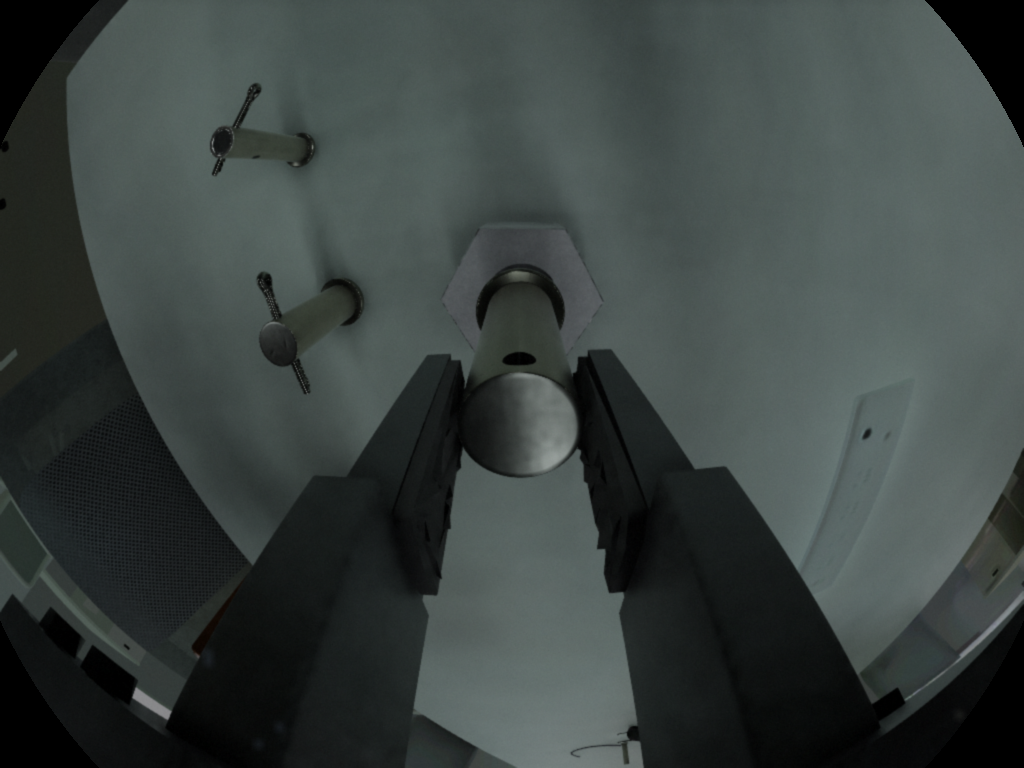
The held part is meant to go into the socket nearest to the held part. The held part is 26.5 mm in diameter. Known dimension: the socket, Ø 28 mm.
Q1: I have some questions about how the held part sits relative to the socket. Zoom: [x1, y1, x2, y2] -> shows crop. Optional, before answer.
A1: [420, 160, 700, 440]
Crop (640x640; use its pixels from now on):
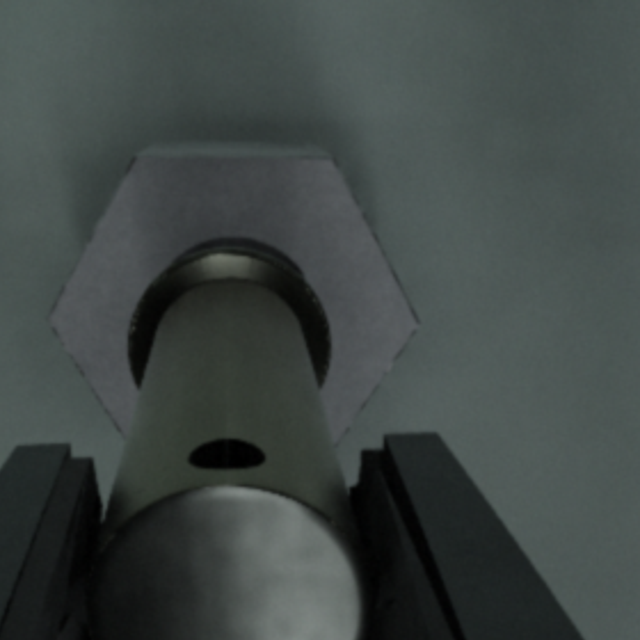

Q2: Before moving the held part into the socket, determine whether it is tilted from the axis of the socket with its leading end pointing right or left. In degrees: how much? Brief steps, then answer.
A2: Leading end at (229, 344)
50 mm back along its center line: (229, 516)
If it were straight, that would be at (222, 513)
The difference has a component of 6.6 px right
At about 12.37 px/mm, that's 6.6 / 12.37 = 0.5 mm
Its tail end leans asin(0.5 / 50) = 1° that way, so its leading end points left
So: left, 1°

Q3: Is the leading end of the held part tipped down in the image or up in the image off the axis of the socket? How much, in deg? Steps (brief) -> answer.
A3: Leading end at (229, 344)
50 mm back along its center line: (229, 516)
If it were straight, that would be at (222, 513)
The difference has a component of 3.4 px down in the image
At about 11.04 px/mm, that's 3.4 / 11.04 = 0.3 mm
Its tail end leans asin(0.3 / 50) = 0° that way
So: 0°

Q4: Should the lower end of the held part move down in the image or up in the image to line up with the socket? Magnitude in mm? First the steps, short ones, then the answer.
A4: Leading end at (229, 344), socket at (233, 319)
Gap along the axis ≈ 30.6 mm
Pushed straight in, it lands at (231, 294)
Its miss has a component of 25.1 px up in the image
Scale that way ≈ 5.81 px/mm
Offset = 25.1 / 5.81 = 4.3 mm
So: down, 4.3 mm
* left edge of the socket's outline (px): (149, 318)
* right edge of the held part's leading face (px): (329, 345)
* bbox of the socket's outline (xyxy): [149, 236, 316, 398]
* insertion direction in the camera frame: [0.03, -0.45, 0.89]
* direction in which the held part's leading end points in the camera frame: [0.02, -0.45, 0.89]
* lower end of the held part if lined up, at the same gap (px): (231, 374)
